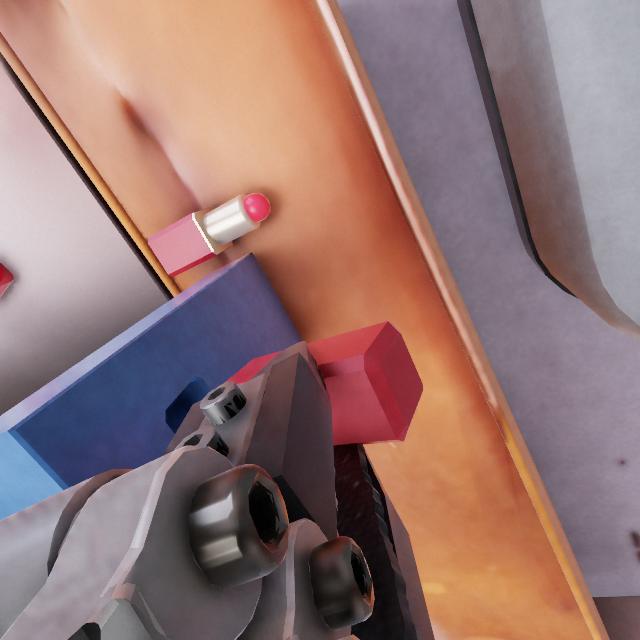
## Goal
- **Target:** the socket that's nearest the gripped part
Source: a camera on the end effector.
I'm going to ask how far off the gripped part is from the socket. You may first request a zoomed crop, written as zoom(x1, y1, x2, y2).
zoom(70, 210, 460, 600)
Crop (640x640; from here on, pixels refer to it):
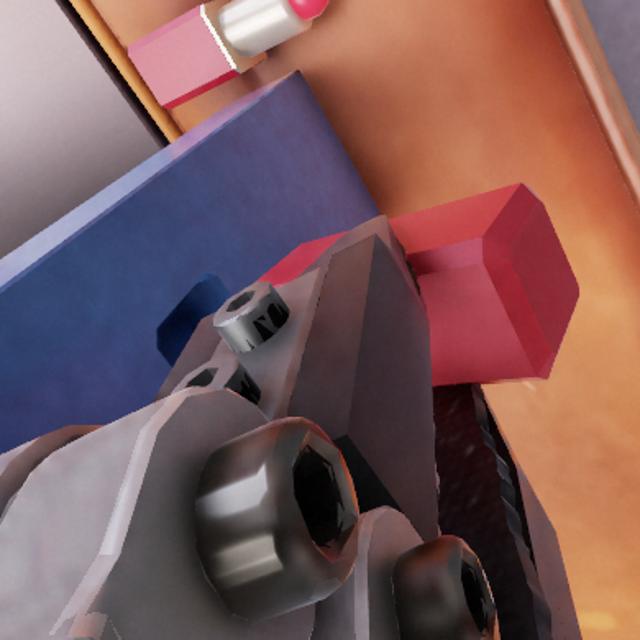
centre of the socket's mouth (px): (215, 343)
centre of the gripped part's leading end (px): (301, 317)
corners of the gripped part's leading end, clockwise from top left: (232, 300), (308, 238), (357, 331), (293, 407)
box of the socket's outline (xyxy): [148, 266, 267, 429]
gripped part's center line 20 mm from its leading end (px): (390, 301)
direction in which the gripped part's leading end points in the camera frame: [-0.79, 0.25, 0.56]
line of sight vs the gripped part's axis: 43 degrees
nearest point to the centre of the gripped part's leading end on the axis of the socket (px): (303, 315)
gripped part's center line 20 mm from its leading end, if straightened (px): (401, 285)
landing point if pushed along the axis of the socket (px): (212, 346)
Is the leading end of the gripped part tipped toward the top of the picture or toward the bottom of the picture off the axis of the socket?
up
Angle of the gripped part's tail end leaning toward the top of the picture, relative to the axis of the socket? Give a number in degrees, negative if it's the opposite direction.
-5
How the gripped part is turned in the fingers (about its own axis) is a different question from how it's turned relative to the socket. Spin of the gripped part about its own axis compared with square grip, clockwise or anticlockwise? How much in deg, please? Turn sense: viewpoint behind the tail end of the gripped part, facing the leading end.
7 degrees clockwise
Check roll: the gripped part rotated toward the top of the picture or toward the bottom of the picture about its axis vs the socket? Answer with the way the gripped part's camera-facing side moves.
up
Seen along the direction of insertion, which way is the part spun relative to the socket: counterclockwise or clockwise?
It's spun clockwise.
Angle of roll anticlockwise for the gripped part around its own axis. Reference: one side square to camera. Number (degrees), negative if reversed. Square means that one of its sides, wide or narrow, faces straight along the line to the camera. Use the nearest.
27
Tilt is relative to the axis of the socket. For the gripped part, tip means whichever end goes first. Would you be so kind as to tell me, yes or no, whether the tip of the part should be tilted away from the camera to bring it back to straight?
No
